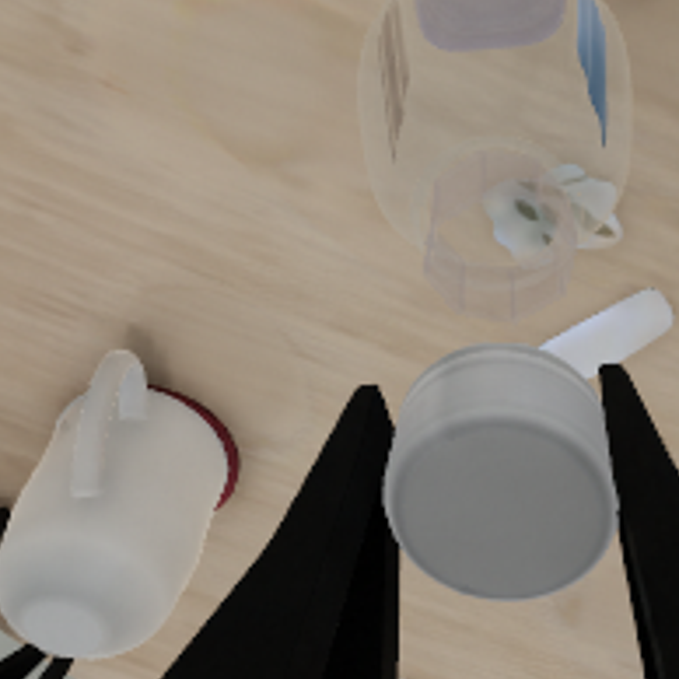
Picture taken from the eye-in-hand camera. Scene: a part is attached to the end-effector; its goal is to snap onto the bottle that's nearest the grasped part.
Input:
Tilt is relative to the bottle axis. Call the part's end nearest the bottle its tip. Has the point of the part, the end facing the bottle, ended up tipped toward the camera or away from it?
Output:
Away from it
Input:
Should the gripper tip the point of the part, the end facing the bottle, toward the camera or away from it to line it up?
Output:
Toward the camera
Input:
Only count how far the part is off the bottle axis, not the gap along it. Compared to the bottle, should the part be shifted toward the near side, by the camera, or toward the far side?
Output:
Toward the near side, 15.3 mm.
